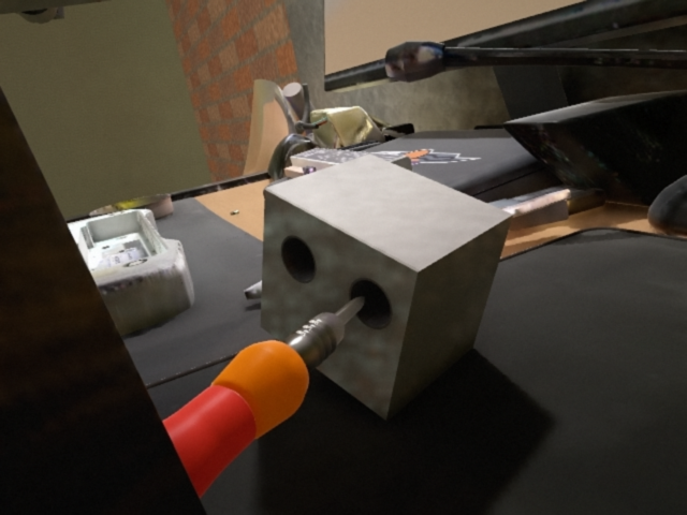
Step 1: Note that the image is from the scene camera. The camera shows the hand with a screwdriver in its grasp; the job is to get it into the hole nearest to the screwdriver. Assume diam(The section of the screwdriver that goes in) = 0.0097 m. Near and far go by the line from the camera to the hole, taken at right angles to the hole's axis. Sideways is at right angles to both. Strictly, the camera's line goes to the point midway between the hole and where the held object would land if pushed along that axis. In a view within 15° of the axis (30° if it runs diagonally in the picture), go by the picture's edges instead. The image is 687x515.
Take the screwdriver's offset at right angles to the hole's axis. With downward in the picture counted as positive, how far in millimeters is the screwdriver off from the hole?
-2 mm
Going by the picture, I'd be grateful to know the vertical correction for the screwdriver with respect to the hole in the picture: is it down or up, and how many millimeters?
Down, 2 mm
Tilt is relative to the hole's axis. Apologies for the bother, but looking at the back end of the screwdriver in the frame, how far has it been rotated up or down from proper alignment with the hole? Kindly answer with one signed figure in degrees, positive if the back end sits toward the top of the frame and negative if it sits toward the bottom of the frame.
-7°
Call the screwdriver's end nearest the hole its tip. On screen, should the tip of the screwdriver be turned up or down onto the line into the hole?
down
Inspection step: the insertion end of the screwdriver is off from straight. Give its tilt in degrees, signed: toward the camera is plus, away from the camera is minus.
-9°
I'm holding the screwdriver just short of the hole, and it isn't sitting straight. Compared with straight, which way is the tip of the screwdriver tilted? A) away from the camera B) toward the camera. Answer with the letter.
A
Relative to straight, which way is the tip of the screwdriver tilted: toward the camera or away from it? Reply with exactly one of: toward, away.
away
